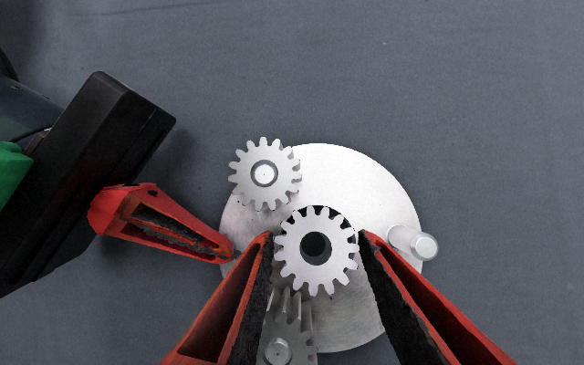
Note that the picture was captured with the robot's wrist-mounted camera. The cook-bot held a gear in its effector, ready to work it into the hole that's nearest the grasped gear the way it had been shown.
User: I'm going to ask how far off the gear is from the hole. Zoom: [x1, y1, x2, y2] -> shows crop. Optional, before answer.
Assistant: [220, 160, 380, 320]
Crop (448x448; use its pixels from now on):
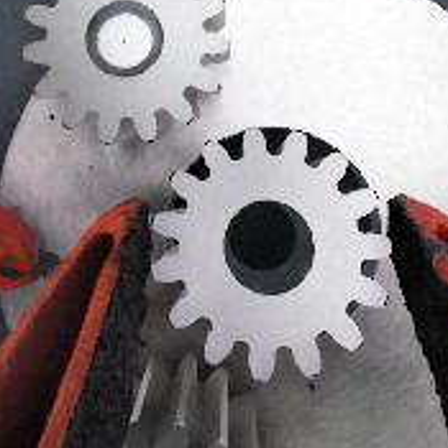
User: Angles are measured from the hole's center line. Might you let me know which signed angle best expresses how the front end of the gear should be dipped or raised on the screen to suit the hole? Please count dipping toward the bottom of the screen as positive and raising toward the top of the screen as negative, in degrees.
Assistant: -10°
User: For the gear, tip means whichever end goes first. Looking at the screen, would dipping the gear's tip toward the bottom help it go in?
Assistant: No
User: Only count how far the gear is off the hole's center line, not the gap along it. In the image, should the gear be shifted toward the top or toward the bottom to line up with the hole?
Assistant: Toward the bottom
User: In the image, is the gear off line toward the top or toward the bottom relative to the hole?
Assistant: Toward the top
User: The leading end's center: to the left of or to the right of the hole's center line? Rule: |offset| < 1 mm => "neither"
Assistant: Left
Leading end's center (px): x=261, y=234
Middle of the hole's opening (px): x=272, y=233
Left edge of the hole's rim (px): x=167, y=231
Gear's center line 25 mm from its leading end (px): x=268, y=246
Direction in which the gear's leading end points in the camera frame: [0.07, 0.26, 0.96]
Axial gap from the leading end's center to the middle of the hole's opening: 8.4 mm
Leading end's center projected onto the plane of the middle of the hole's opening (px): x=259, y=225
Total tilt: 10 deg
